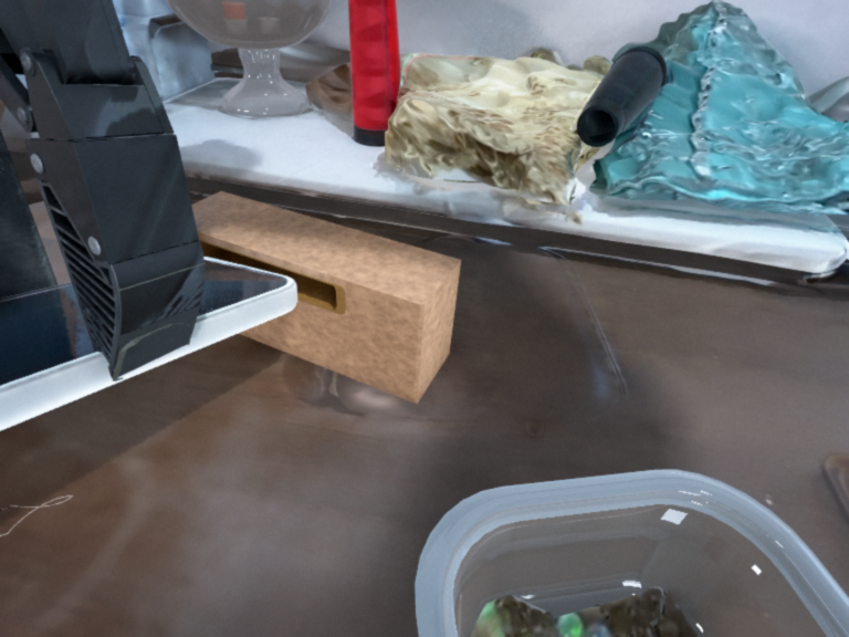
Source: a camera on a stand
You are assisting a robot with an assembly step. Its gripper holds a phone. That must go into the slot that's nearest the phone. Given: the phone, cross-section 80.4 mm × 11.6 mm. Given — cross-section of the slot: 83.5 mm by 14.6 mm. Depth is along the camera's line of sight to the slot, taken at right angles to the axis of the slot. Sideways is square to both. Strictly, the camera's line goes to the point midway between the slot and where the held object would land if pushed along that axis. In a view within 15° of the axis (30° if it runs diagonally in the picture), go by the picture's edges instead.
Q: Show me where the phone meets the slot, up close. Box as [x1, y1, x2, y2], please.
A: [0, 110, 490, 600]
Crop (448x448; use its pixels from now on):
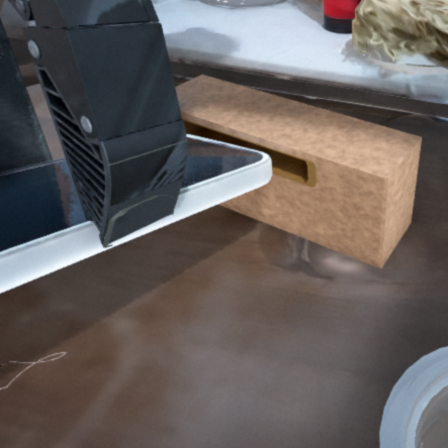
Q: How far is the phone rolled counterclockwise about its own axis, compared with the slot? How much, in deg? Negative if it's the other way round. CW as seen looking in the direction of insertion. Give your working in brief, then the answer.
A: Across its leading end, its midline runs from x=226, y=142 to x=229, y=162
Matched to the slot, that would run from x=228, y=142 to x=228, y=161
So it's rolled about 9° counterclockwise
Final answer: 9
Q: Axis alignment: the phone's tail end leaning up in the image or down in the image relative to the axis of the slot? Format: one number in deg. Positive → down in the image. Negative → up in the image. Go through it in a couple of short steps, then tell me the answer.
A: Leading end at x=228, y=152
50 mm back along its center line: x=133, y=181
If it were straight, that would be at x=149, y=206
The difference has a component of 29.9 px up in the image
At about 2.43 px/mm, that's 29.9 / 2.43 = 12.3 mm
Its tail end leans asin(12.3 / 50) = 14° that way, so its leading end points down in the image
Final answer: -14
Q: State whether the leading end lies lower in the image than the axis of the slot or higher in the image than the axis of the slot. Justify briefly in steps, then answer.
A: Leading end at x=228, y=152, slot at x=241, y=150
Gap along the axis ≈ 6.1 mm
Pushed straight in, it lands at x=236, y=146
Its miss has a component of 5.9 px up in the image
Scale that way ≈ 1.95 px/mm
Offset = 5.9 / 1.95 = 3.0 mm
Final answer: Higher
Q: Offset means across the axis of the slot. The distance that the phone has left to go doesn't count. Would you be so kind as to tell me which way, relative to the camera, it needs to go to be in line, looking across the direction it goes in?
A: Toward the camera
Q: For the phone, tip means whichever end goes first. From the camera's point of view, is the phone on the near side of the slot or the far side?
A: The far side.
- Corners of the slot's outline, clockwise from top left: x=178, y=118, x=307, y=161, x=308, y=184, x=184, y=141
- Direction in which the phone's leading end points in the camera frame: [0.52, -0.32, 0.79]
